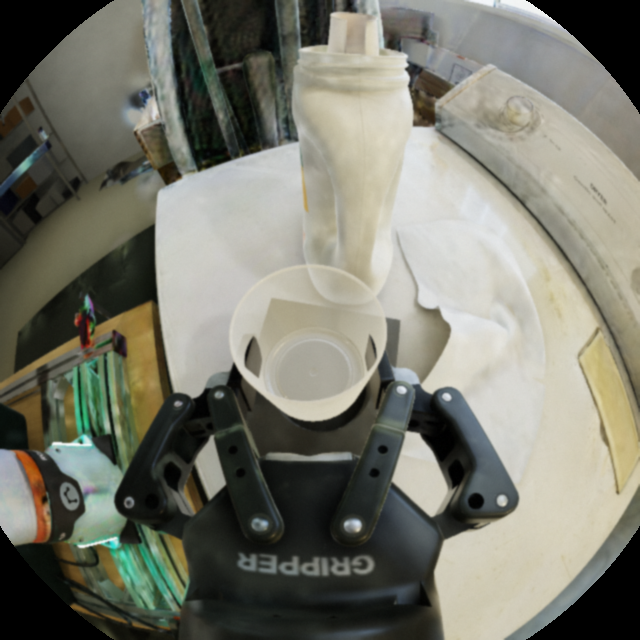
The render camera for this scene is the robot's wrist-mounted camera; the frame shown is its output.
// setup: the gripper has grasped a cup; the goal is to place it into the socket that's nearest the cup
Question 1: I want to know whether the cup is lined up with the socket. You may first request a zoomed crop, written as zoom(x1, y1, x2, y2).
zoom(200, 260, 390, 450)
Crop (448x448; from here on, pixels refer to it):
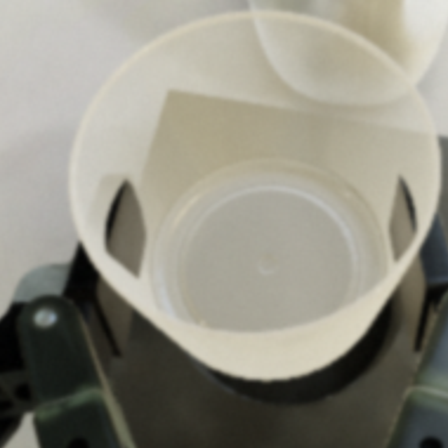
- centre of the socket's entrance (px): [285, 282]
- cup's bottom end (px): [268, 266]
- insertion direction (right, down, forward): [0.02, 0.41, 0.91]
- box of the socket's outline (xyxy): [164, 168, 406, 404]
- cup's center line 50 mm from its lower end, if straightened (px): [256, 205]
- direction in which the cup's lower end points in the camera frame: [0.03, 0.51, 0.86]

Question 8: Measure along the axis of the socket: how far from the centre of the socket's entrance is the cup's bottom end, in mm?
Unclear when looking along the axis: roughly 0 to 12 mm. A side view would help.
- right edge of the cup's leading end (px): [380, 264]
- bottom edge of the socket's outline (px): [285, 405]

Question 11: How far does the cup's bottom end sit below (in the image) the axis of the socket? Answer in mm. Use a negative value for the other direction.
-3.0

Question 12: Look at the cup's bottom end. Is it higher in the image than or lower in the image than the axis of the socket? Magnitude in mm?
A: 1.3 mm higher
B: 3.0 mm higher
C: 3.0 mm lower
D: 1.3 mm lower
B

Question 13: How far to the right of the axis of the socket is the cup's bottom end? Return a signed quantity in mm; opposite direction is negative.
-4.3

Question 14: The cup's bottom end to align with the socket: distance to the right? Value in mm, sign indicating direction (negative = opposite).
+4.3
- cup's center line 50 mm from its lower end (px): [255, 177]
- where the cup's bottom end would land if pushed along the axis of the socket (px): [269, 271]
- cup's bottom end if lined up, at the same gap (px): [285, 278]

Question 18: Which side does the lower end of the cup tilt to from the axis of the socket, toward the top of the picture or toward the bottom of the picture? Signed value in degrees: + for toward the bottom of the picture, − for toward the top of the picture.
+6
